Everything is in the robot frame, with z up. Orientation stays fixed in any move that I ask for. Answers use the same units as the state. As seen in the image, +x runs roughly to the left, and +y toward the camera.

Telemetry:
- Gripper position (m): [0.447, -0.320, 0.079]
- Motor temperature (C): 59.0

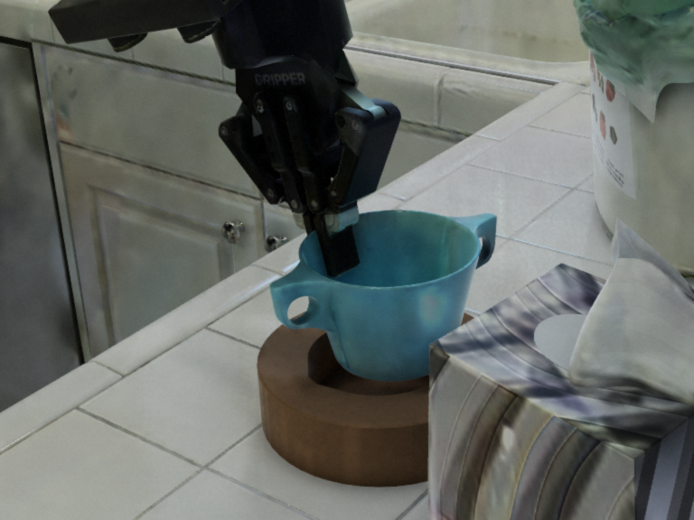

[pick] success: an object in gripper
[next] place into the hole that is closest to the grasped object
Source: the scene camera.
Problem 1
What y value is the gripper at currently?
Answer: -0.320
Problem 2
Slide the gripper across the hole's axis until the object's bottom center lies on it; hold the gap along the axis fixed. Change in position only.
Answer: [0.008, -0.002, 0.000]
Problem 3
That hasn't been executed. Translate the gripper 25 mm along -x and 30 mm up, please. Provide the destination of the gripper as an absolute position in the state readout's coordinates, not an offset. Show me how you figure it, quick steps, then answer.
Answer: Now at [0.447, -0.320, 0.079]
Move by [-0.025, 0.000, 0.030]
x: 0.447 - 0.025 = 0.422
y: -0.320 + 0.000 = -0.320
z: 0.079 + 0.030 = 0.109
So: [0.422, -0.320, 0.109]
